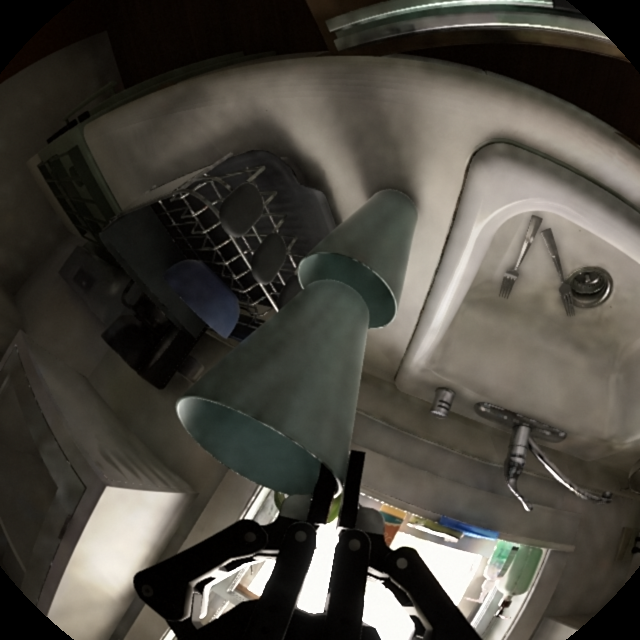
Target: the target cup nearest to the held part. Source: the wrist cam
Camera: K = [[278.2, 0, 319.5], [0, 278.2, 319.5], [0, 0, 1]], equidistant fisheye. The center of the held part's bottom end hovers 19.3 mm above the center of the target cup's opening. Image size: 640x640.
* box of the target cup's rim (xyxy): [299, 252, 395, 327]

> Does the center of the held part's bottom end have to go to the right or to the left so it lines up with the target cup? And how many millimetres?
right, 1.2 mm

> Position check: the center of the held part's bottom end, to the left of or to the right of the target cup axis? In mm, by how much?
left, 1.2 mm

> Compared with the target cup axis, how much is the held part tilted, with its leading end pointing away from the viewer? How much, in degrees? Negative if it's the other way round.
22
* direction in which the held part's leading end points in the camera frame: [0.34, -0.56, 0.75]
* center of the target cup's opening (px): [345, 294]
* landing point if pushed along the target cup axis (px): [344, 293]
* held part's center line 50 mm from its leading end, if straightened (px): [301, 364]
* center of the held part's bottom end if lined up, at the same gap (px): [334, 312]

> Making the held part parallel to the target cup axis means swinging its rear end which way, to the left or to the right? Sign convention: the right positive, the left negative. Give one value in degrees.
-1
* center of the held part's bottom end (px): [333, 310]
